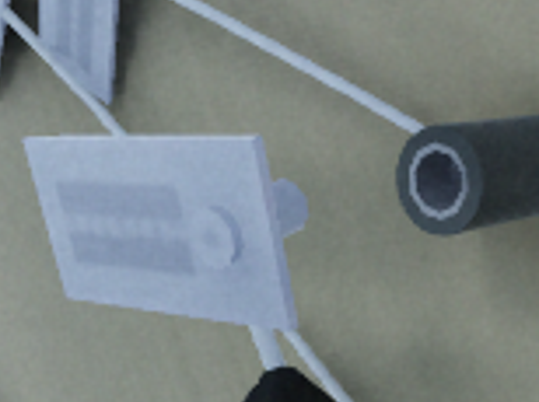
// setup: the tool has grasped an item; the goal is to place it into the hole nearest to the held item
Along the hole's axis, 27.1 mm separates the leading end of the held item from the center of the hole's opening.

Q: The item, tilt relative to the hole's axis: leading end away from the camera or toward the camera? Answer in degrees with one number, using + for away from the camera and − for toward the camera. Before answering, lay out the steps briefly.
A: If it were straight, the item would be seen about 47° from end-on
It's seen about 46° from end-on
Its back end leans 47 - 46 = 1° toward the camera, so its leading end points away from the camera
Answer: 1
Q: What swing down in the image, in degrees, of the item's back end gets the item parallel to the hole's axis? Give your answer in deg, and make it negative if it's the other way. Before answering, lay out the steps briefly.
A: Leading end at (287, 205)
10 mm back along its center line: (224, 233)
If it were straight, that would be at (218, 216)
The difference has a component of 16.9 px down in the image
At about 9.66 px/mm, that's 16.9 / 9.66 = 1.7 mm
Its back end leans asin(1.7 / 10) = 10° that way, so its leading end points up in the image
Answer: -10
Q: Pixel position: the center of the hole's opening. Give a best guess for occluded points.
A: (437, 181)
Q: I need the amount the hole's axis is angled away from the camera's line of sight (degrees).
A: 39 deg
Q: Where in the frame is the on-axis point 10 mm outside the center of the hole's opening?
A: (387, 189)
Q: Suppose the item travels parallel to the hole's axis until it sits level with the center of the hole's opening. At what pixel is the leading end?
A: (438, 180)
